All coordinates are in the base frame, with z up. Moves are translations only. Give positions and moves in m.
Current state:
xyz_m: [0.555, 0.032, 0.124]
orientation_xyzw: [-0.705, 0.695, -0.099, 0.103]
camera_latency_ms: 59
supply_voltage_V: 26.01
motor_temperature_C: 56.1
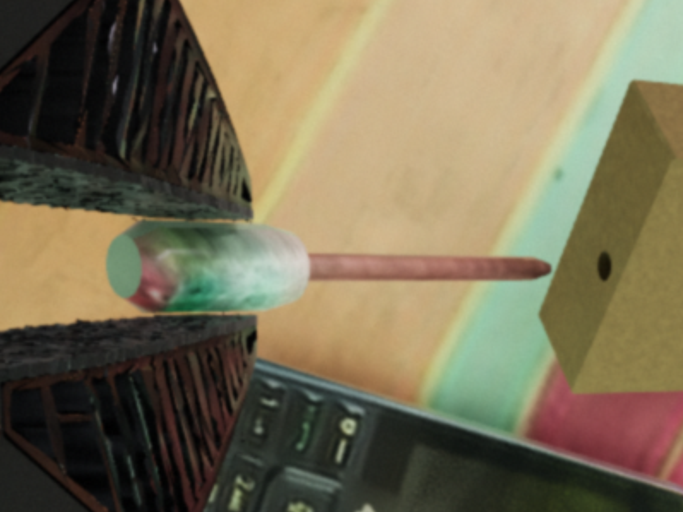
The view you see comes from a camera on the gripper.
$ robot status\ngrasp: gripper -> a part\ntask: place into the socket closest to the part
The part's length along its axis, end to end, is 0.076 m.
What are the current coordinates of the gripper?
[0.555, 0.032, 0.124]
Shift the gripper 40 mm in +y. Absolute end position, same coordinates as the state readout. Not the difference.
[0.555, 0.072, 0.124]
